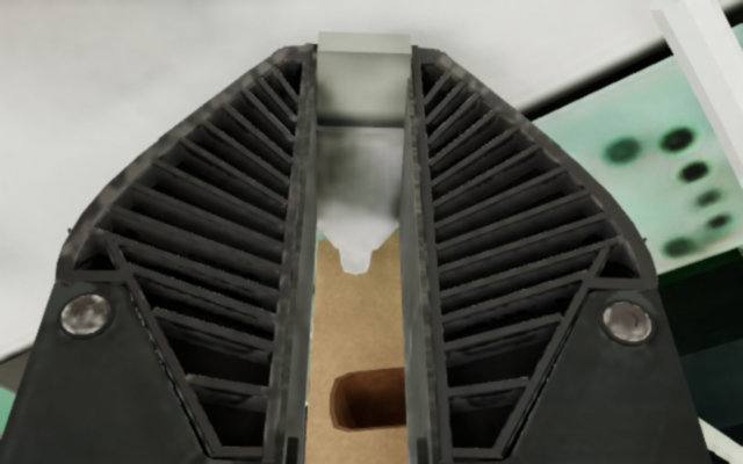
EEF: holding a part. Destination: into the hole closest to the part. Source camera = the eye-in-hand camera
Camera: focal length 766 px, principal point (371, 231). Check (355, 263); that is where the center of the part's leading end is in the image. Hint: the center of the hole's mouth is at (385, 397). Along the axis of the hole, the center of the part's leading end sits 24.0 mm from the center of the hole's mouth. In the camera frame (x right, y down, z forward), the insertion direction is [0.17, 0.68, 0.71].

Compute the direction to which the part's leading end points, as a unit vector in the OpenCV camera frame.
[-0.04, 0.69, 0.72]
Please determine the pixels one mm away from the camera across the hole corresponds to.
4.8
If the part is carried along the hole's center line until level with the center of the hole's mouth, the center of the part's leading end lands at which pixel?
(377, 345)
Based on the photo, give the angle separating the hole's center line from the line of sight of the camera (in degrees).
32
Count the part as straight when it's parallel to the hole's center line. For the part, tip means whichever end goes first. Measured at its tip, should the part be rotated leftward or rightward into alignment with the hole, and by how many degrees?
Rightward, 12°
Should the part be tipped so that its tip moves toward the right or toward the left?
Its tip should move toward the right.
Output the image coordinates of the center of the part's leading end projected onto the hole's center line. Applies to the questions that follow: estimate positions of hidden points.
(362, 318)
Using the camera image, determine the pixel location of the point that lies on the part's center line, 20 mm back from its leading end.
(359, 175)
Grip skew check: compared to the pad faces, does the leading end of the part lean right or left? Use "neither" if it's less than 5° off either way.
neither
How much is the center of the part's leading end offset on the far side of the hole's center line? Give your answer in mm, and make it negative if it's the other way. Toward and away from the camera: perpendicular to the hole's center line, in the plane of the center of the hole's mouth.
+11.7
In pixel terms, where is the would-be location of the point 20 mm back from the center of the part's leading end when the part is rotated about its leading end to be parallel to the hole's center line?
(331, 177)
